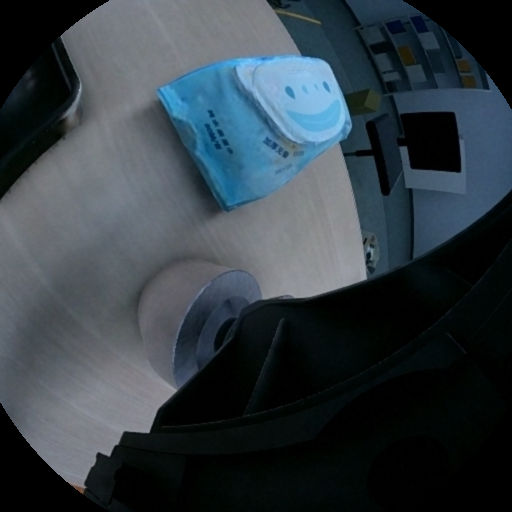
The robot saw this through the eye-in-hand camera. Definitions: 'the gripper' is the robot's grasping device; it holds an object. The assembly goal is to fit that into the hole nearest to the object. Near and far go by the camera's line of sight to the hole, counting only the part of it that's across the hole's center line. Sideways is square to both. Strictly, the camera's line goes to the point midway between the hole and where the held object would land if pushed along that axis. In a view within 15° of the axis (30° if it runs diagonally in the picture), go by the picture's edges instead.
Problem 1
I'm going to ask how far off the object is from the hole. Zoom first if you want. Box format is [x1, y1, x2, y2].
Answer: [120, 220, 320, 420]
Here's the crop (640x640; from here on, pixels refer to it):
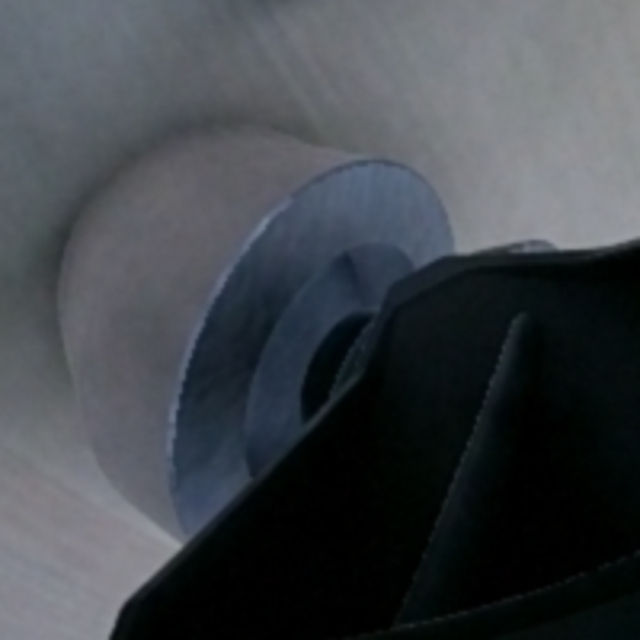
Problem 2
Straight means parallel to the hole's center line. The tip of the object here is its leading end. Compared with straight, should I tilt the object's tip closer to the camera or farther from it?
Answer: Closer to the camera.
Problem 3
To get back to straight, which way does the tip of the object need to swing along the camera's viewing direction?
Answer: Toward the camera
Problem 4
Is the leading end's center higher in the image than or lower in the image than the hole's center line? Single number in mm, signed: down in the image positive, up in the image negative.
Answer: -1
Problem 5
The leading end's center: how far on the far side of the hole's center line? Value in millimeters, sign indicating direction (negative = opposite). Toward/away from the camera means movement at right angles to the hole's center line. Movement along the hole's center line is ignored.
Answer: -5
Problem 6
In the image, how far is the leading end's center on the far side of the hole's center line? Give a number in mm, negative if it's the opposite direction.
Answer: -5
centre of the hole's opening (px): [350, 384]
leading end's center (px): [358, 383]
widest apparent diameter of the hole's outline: 289 px
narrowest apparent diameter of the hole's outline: 157 px
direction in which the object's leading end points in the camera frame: [-0.82, -0.08, 0.57]
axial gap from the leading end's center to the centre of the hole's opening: 5 mm
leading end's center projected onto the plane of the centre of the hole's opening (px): [340, 376]
